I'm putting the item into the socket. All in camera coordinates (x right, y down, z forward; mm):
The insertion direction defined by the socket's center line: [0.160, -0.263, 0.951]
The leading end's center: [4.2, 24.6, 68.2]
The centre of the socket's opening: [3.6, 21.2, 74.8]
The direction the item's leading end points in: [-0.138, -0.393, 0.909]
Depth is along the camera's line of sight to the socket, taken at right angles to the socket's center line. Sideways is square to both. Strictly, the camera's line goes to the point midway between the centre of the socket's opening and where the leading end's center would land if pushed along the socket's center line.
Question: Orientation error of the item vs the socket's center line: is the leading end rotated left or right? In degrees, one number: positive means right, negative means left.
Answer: -18
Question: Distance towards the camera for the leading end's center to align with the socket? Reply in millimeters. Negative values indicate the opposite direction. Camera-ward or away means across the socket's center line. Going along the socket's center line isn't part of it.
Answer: 1
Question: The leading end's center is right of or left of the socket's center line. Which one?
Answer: right
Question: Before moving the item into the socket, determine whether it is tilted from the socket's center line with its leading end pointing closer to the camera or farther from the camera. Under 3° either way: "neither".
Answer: closer
